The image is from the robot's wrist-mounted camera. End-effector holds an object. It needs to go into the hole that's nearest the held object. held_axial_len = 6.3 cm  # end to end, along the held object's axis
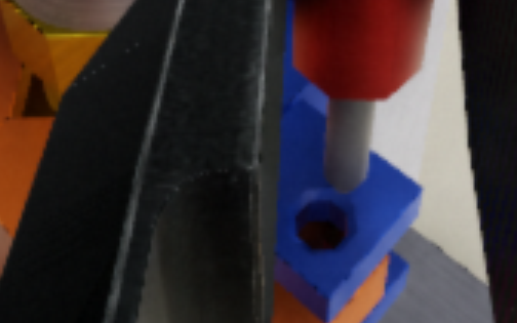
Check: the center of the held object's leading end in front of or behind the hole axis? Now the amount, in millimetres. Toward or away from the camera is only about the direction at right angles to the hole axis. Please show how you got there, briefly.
Leading end at (343, 186), hole at (322, 220)
Gap along the axis ≈ 1.2 mm
Pushed straight in, it lands at (343, 190)
Its miss has a component of 31.3 px away from the viewer
Scale that way ≈ 6.4 px/mm
Offset = 31.3 / 6.4 = 4.9 mm
Answer: Behind, 4.9 mm

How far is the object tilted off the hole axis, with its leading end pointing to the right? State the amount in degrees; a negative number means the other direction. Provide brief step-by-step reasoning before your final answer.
Leading end at (343, 186)
30 mm back along its center line: (354, 65)
If it were straight, that would be at (354, 54)
The difference has a component of 1.4 px to the right
At about 8.14 px/mm, that's 1.4 / 8.14 = 0.2 mm
Its top leans asin(0.2 / 30) = 0° that way
Answer: 0

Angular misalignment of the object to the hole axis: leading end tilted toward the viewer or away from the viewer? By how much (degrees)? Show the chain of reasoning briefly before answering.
Leading end at (343, 186)
30 mm back along its center line: (354, 65)
If it were straight, that would be at (354, 54)
The difference has a component of 10.9 px toward the viewer
At about 6.46 px/mm, that's 10.9 / 6.46 = 1.7 mm
Its top leans asin(1.7 / 30) = 3° that way, so its leading end points away from the viewer
Answer: Away, 3 deg

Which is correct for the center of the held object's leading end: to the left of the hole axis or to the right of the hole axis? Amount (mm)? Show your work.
Leading end at (343, 186), hole at (322, 220)
Gap along the axis ≈ 1.2 mm
Pushed straight in, it lands at (343, 190)
Its miss has a component of 19.1 px to the right
Scale that way ≈ 6.92 px/mm
Offset = 19.1 / 6.92 = 2.8 mm
Answer: Right, 2.8 mm
